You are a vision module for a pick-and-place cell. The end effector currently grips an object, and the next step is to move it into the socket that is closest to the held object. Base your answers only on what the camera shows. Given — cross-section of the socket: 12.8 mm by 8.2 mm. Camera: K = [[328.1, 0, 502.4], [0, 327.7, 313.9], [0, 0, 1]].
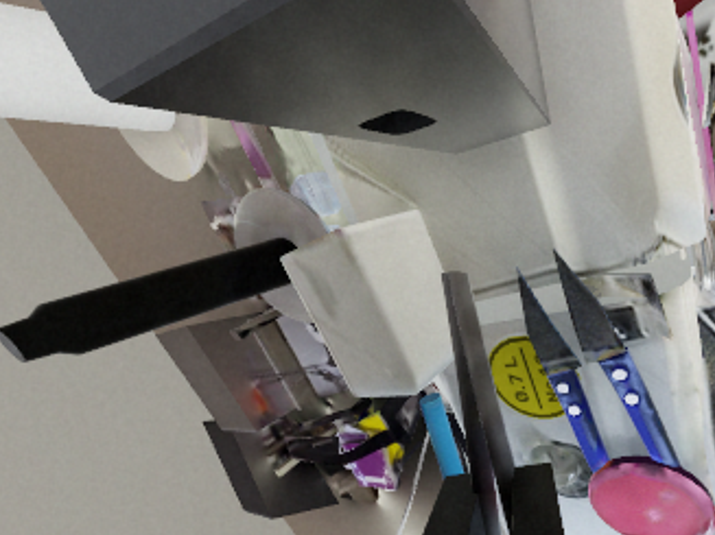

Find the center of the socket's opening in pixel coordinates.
[400, 123]
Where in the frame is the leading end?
[455, 273]
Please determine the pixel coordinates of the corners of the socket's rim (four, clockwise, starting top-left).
[351, 126], [402, 107], [441, 121], [399, 136]
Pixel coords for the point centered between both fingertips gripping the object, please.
[505, 503]
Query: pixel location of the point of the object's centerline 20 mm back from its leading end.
[476, 380]
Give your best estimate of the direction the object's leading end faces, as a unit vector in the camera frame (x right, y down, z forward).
[-0.19, -0.98, -0.02]
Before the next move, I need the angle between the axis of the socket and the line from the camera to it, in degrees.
76.8
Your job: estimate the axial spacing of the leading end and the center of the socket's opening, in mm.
24.5
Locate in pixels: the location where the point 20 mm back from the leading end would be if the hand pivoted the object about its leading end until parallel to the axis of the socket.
[483, 367]
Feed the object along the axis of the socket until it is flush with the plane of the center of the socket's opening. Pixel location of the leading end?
[411, 125]
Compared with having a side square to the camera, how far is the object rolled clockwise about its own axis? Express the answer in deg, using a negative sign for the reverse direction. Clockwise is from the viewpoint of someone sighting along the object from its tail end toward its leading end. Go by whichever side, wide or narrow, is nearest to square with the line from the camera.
-23.8
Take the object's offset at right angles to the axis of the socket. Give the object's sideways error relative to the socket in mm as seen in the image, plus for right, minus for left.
+1.5 mm
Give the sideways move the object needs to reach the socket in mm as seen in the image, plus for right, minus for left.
-1.5 mm
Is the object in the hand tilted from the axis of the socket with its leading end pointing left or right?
Right
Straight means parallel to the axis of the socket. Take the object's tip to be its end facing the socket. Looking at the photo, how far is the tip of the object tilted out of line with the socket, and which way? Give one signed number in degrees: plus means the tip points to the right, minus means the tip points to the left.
5.7°
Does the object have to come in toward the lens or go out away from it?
in
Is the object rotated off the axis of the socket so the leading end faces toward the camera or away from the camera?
Away
